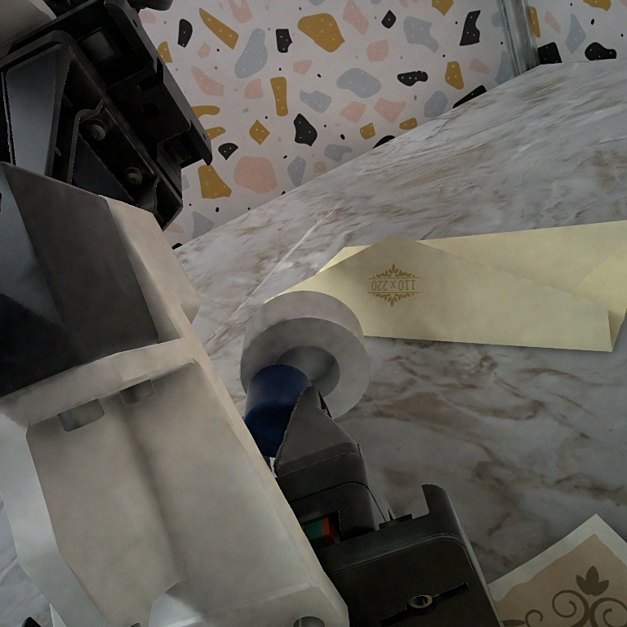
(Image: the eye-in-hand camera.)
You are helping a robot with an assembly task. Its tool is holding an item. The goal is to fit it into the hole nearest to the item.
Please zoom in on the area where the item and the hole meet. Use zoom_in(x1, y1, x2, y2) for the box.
zoom_in(180, 290, 390, 500)
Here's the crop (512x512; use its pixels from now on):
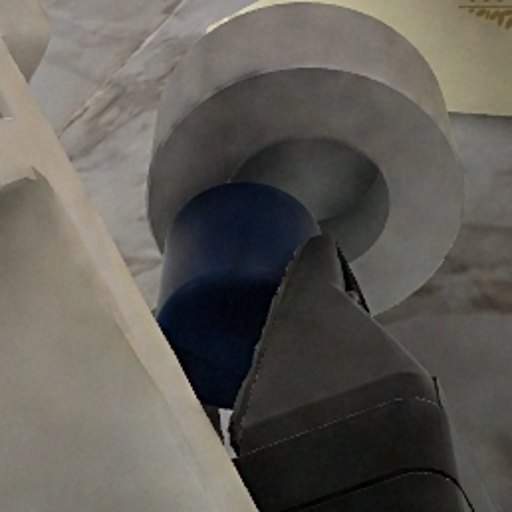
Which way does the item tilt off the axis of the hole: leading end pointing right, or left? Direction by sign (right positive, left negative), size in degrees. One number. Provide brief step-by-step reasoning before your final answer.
Leading end at (244, 248)
20 mm back along its center line: (241, 324)
If it were straight, that would be at (242, 327)
The difference has a component of 1.3 px left
At about 6.62 px/mm, that's 1.3 / 6.62 = 0.2 mm
Its rear end leans asin(0.2 / 20) = 1° that way, so its leading end points right
Answer: 1
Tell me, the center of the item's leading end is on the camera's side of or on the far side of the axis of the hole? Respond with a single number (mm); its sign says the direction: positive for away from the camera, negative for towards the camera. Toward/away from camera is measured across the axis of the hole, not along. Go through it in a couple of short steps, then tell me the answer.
Leading end at (244, 248), hole at (306, 206)
Gap along the axis ≈ 0.9 mm
Pushed straight in, it lands at (244, 244)
Its miss has a component of 36.6 px away from the camera
Scale that way ≈ 4.99 px/mm
Offset = 36.6 / 4.99 = 7.3 mm
Answer: 7.3
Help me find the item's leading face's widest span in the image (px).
157 px
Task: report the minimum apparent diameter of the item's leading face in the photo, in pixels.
130 px
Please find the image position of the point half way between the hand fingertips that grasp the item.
(254, 296)
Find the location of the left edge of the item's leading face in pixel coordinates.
(165, 249)
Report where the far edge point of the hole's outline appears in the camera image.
(306, 274)
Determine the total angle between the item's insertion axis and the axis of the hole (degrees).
2°
